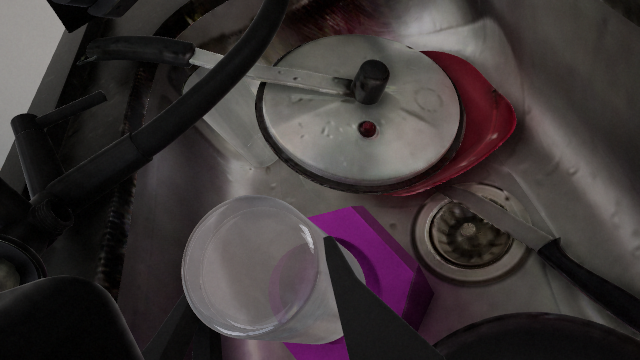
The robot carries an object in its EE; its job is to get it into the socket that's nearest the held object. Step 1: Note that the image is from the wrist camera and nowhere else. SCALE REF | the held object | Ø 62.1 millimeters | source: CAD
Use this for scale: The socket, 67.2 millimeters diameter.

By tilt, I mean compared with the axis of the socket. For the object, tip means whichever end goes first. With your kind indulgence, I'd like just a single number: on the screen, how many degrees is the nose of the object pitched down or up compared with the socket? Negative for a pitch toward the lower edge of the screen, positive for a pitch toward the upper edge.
-15°
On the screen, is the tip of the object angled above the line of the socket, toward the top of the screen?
No
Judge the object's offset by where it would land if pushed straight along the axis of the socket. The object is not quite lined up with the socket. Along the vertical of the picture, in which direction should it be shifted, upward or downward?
Downward
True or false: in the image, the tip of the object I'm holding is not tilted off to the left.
False
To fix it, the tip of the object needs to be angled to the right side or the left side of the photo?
It needs to be angled to the right side.
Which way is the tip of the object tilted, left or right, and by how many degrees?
Left, 10 degrees
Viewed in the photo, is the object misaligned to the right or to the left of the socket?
Left
